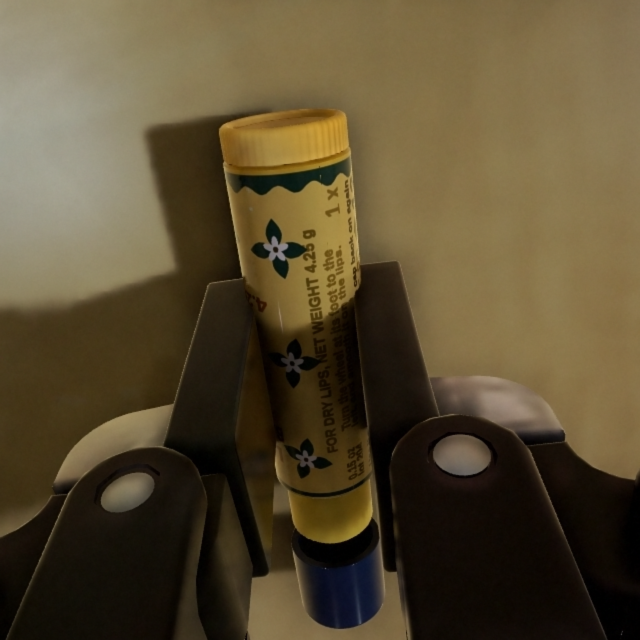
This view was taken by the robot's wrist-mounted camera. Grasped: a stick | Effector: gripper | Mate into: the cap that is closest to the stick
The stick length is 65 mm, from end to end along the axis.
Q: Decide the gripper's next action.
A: Tilt the stick's rear end 4° to the far side, pivoting on its leading end. Move the stick 3.7 mm to the far side. Then guide it straight in.
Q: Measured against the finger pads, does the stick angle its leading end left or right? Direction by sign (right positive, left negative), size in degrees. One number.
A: -1
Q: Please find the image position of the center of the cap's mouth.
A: (335, 535)
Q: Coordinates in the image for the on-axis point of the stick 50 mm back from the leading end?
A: (296, 235)
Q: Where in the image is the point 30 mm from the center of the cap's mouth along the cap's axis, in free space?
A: (314, 386)
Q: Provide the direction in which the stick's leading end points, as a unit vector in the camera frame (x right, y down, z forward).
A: [0.11, 0.90, 0.43]
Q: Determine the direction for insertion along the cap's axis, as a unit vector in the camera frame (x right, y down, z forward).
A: [0.12, 0.92, 0.37]
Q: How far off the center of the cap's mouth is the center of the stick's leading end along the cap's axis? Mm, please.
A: 6.6 mm
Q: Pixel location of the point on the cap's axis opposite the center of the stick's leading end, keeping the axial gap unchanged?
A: (331, 505)
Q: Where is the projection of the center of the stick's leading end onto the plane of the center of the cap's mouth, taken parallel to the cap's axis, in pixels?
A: (337, 549)
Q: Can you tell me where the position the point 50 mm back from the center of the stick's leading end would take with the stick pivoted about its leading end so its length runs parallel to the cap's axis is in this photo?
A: (292, 229)
